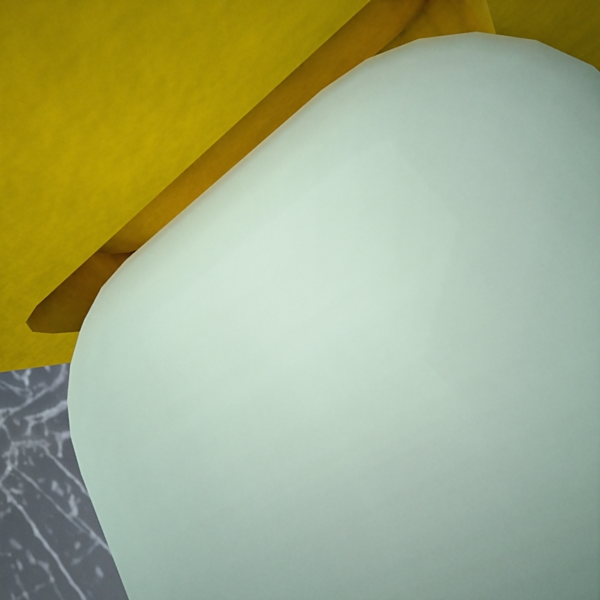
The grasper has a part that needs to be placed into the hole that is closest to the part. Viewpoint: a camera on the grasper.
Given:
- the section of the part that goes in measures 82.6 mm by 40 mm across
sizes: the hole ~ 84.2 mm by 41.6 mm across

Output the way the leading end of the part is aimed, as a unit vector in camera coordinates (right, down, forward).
[-0.46, -0.85, 0.25]
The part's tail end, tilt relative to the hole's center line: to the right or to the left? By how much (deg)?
left, 1°
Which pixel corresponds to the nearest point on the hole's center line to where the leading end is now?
[267, 212]
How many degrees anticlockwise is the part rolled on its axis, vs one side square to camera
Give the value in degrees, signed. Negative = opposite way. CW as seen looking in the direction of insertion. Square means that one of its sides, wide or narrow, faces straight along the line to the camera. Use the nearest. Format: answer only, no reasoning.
21
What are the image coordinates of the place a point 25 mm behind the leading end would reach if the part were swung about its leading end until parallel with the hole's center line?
[350, 337]
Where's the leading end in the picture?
[271, 197]
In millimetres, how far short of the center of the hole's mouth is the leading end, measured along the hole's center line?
2.3 mm
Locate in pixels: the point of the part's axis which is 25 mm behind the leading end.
[348, 337]
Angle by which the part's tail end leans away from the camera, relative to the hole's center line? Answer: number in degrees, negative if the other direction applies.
-1
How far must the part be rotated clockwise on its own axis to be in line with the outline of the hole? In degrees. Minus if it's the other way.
0
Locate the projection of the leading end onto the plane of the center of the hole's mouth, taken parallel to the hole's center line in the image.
[264, 185]
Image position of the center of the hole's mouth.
[260, 201]
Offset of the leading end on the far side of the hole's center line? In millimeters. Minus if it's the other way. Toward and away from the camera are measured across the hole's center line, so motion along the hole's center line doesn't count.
-4.4
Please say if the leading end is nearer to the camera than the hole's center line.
yes
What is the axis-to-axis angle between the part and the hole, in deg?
1°
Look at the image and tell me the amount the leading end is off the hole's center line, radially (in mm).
4.7 mm
